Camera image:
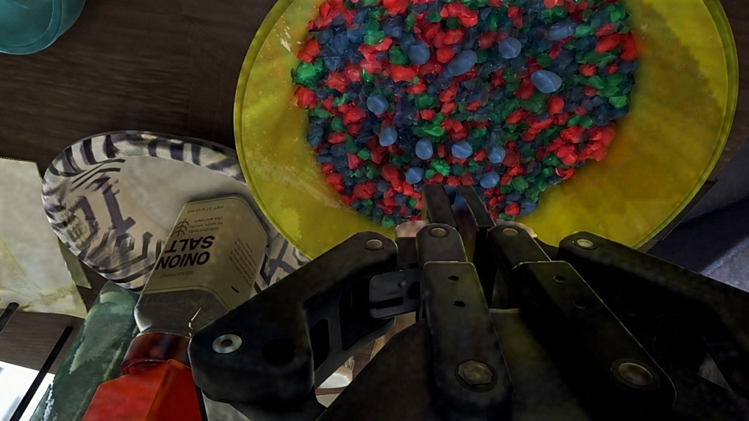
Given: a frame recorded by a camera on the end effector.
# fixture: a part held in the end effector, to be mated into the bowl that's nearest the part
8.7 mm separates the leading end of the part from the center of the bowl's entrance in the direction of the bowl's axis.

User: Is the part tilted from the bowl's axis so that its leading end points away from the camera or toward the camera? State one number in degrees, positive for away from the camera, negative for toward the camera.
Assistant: -4.6
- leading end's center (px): [447, 190]
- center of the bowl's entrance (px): [465, 172]
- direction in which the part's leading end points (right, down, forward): [-0.03, -0.76, 0.65]
